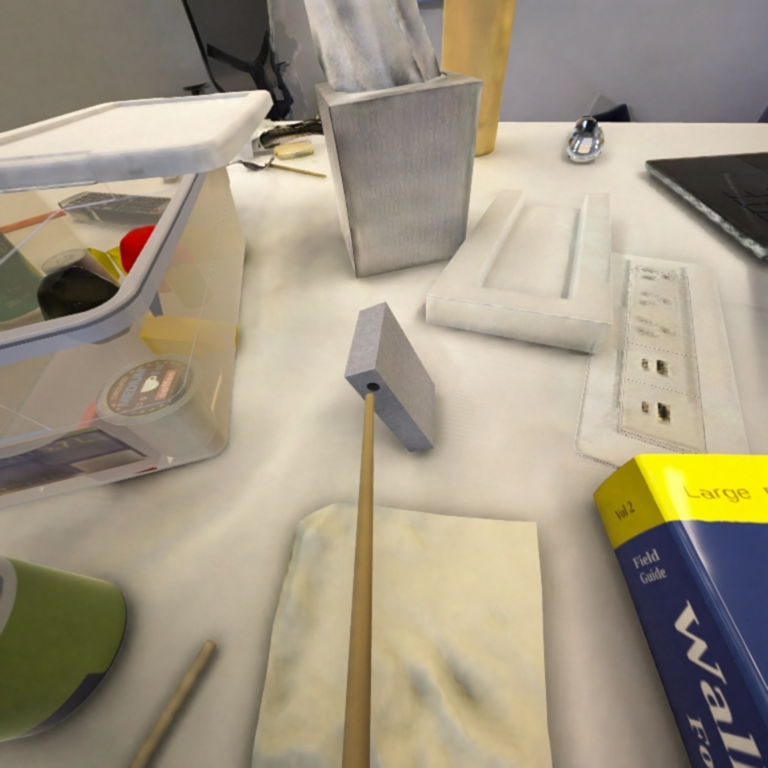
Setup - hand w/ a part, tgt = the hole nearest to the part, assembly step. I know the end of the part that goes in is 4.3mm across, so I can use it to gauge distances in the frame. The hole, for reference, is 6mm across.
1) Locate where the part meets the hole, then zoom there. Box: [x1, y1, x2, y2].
[300, 350, 410, 460]
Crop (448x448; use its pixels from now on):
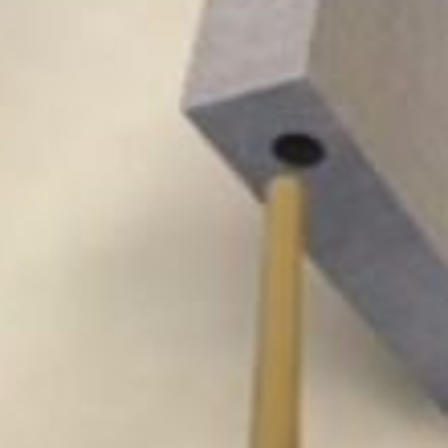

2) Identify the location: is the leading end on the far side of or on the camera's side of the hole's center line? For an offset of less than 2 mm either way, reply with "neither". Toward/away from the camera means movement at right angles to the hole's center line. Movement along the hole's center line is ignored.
camera's side

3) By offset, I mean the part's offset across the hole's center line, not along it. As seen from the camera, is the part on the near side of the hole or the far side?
near

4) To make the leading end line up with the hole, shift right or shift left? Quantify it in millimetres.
1 mm right

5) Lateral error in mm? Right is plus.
-1 mm

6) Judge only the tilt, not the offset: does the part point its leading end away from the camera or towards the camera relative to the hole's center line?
away

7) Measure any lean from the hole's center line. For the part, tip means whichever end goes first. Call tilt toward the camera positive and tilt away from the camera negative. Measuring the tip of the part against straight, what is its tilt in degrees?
-10°

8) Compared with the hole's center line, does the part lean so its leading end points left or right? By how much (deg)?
5° left

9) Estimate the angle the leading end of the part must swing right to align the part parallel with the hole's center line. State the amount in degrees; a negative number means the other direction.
+5

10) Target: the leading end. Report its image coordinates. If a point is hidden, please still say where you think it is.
[284, 187]

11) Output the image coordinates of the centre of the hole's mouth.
[298, 150]

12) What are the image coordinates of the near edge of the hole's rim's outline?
[301, 133]

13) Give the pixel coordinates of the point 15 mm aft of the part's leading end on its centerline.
[280, 295]

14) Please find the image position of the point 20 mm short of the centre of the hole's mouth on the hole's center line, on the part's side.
[274, 304]

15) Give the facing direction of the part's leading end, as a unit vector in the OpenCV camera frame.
[-0.01, -0.66, 0.75]

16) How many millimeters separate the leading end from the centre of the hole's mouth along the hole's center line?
8 mm

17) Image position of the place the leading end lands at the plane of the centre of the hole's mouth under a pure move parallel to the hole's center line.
[293, 130]
